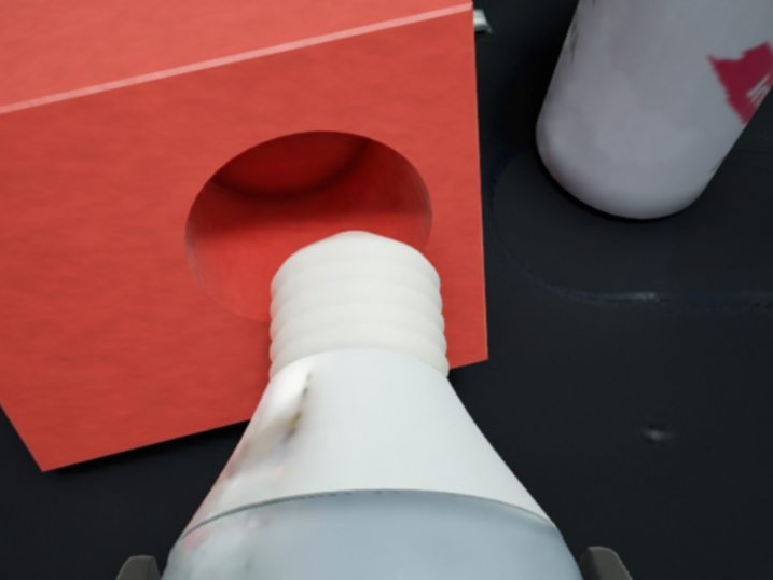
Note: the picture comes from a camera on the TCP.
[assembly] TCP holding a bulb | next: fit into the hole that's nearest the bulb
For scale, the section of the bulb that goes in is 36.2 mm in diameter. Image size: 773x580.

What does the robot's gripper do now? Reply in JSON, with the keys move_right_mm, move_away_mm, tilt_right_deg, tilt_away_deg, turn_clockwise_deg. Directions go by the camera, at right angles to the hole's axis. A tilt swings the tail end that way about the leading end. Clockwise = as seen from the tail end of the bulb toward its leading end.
{"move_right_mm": -5.9, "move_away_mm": -1.3, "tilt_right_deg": 12, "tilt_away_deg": -11, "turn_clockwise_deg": 0}

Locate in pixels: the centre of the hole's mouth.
(311,236)

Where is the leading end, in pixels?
(353,249)

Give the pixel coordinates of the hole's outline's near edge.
(279,136)

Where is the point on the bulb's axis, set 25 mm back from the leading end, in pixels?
(360,392)

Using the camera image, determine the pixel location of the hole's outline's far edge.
(337,319)

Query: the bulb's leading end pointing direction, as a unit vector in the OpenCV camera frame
[-0.05, -0.83, 0.56]

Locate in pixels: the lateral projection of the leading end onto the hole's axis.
(315,254)

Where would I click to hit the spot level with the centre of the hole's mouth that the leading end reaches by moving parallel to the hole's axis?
(348,231)
